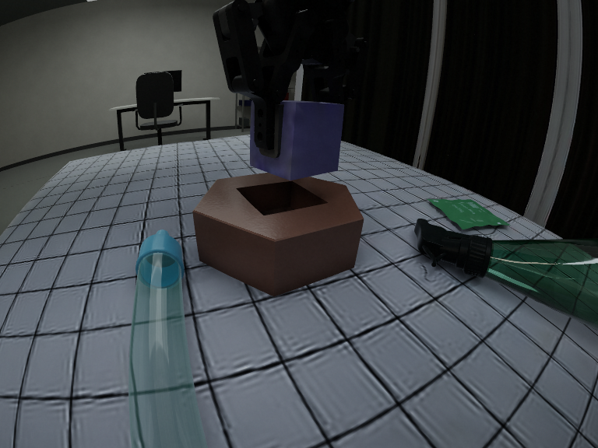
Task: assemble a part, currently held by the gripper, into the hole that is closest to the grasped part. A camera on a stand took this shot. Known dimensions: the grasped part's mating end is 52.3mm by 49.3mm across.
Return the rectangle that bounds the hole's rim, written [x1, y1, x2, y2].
[235, 180, 328, 215]
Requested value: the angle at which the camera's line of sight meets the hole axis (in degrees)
68.3
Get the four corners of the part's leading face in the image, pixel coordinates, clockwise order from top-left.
(249, 165), (295, 158), (337, 170), (290, 180)
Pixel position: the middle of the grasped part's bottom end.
(293, 167)
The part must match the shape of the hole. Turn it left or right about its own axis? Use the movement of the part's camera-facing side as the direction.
left
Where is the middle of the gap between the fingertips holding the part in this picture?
(298, 145)
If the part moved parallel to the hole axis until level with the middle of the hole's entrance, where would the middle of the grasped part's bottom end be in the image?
(291, 192)
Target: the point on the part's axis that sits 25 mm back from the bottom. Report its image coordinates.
(294, 136)
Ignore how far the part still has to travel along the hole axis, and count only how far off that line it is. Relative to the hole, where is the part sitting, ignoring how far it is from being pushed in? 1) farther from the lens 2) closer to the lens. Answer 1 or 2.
1
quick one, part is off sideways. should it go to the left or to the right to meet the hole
to the left
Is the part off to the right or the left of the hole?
It's off to the right.
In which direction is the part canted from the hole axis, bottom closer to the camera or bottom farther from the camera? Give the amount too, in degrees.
1.5 deg closer
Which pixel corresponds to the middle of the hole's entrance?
(279, 195)
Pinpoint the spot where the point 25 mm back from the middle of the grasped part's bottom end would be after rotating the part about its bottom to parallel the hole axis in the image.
(294, 136)
